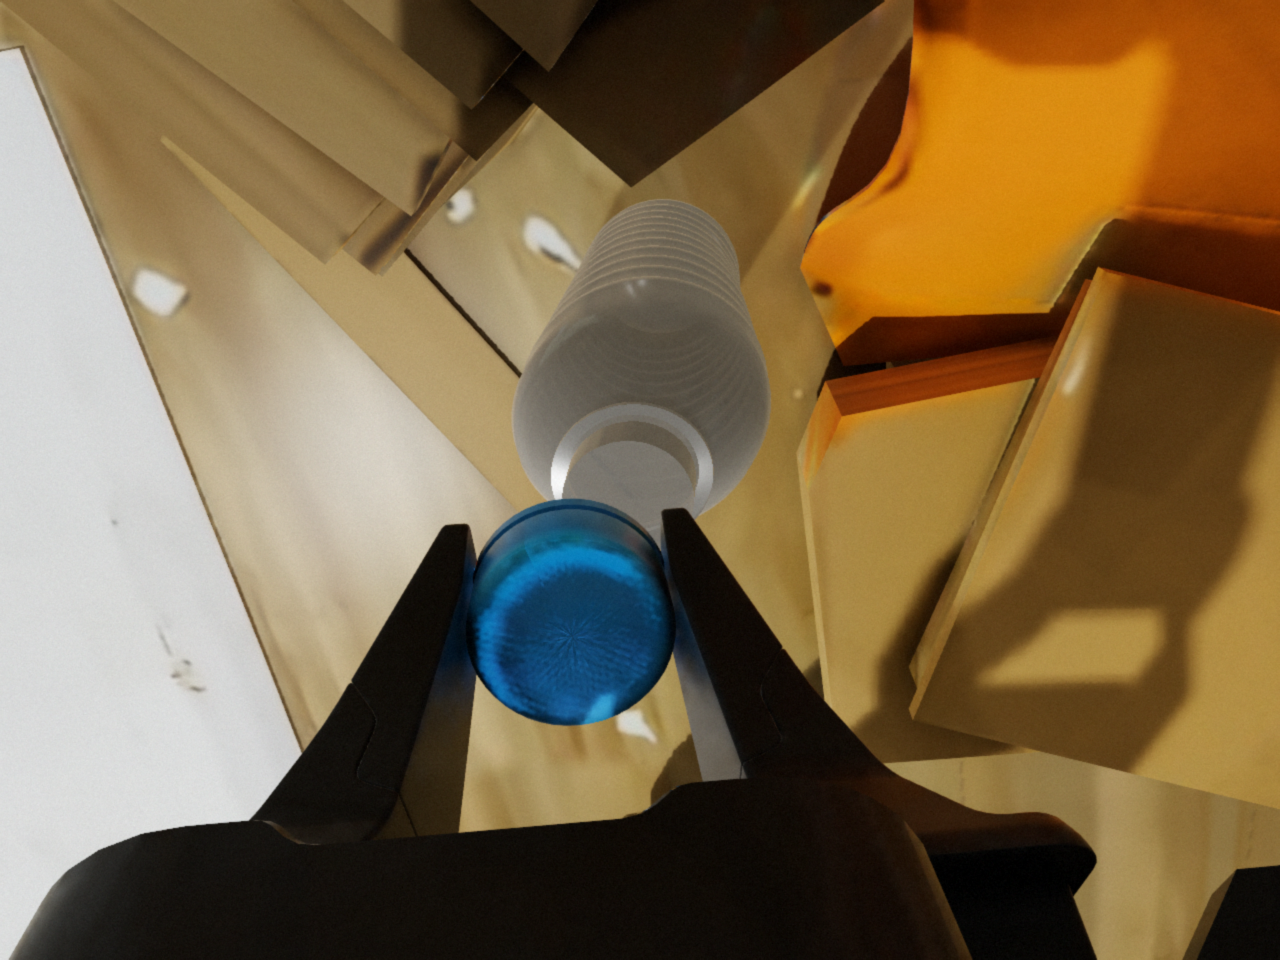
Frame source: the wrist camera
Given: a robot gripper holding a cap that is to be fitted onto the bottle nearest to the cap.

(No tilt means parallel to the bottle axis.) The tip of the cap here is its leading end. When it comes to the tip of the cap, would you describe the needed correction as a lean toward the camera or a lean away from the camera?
Toward

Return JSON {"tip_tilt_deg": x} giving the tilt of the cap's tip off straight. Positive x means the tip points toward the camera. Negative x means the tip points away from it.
{"tip_tilt_deg": -9}

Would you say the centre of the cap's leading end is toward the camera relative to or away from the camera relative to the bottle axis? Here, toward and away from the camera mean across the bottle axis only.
Toward

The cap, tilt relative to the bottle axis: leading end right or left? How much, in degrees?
Left, 4°
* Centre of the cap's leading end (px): (571, 592)
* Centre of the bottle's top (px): (628, 500)
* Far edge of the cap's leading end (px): (565, 681)
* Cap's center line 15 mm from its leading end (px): (572, 633)
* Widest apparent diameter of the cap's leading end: 198 px
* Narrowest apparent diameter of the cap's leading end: 181 px
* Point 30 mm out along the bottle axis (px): (624, 581)
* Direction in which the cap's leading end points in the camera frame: [-0.08, -0.29, 0.95]

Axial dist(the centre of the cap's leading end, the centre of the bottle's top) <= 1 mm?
No
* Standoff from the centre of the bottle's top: 38.9 mm
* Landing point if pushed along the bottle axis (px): (585, 485)
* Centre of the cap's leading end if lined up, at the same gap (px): (623, 610)
